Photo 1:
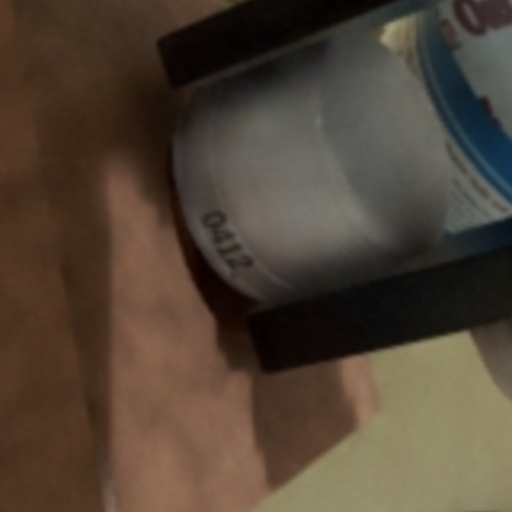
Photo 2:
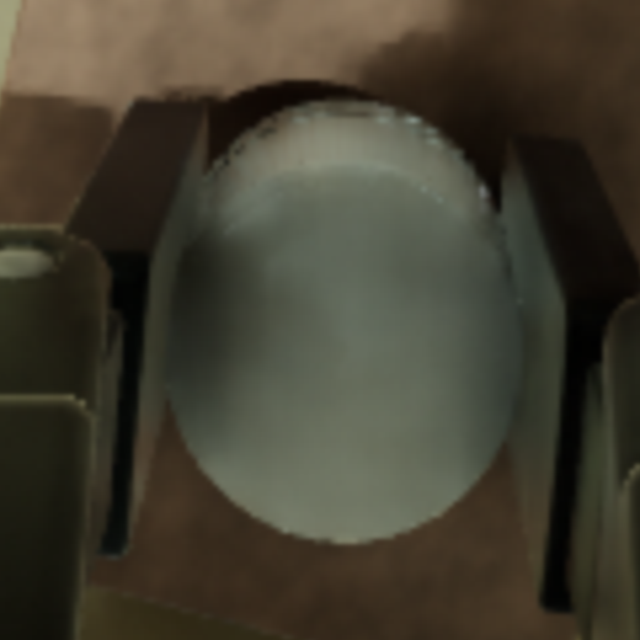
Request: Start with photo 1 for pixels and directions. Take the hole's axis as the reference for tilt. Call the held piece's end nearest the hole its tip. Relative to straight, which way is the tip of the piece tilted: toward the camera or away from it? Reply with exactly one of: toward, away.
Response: away
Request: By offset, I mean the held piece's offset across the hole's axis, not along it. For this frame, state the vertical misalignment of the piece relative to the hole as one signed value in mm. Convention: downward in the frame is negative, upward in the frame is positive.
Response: +4 mm
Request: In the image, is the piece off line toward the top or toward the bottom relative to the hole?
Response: Toward the top
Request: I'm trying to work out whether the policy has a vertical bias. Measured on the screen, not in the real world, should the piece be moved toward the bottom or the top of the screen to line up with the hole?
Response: Bottom
